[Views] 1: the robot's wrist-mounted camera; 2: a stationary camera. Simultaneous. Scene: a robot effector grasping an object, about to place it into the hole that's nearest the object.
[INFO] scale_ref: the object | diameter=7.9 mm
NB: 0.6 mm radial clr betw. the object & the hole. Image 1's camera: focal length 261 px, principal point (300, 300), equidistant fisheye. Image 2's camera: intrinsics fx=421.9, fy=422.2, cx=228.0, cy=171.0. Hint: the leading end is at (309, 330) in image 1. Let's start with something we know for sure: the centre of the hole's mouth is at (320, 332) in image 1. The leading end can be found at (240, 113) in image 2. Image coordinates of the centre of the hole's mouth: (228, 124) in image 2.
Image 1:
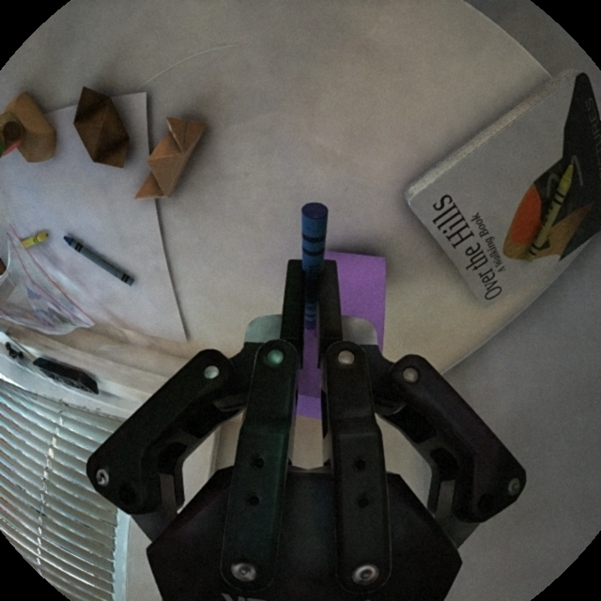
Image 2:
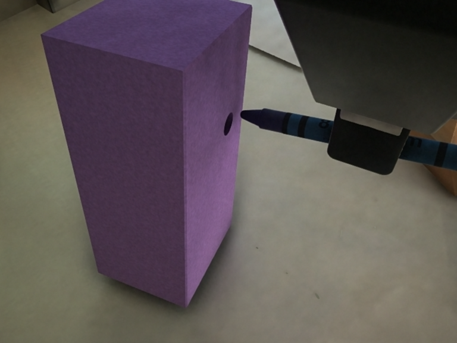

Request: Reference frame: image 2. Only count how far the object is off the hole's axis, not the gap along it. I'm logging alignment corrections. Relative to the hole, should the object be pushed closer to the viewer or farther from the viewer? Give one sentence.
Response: It should be pushed closer to the viewer.
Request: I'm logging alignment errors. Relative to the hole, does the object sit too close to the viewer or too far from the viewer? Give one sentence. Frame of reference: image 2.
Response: It sits too far from the viewer.
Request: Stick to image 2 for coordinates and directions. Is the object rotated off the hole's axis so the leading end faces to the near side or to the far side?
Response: Far side
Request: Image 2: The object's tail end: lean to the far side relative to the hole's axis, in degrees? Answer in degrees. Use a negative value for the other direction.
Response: -10
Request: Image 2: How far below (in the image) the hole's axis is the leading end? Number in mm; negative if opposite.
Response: -4.9
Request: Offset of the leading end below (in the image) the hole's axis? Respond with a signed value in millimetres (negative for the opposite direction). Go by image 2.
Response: -4.9
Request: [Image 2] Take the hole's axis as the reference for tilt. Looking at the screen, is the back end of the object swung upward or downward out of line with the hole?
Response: upward
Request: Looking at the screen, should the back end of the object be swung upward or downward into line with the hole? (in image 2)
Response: downward
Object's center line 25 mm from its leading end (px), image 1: (310, 309)
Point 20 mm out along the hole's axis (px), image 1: (319, 310)
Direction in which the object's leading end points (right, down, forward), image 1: [0.01, 0.51, 0.86]
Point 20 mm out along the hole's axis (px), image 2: (279, 138)
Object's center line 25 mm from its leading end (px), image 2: (303, 126)
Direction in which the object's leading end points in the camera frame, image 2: [-0.88, -0.24, 0.41]
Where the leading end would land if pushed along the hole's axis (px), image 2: (234, 112)
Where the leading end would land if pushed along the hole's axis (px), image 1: (310, 333)
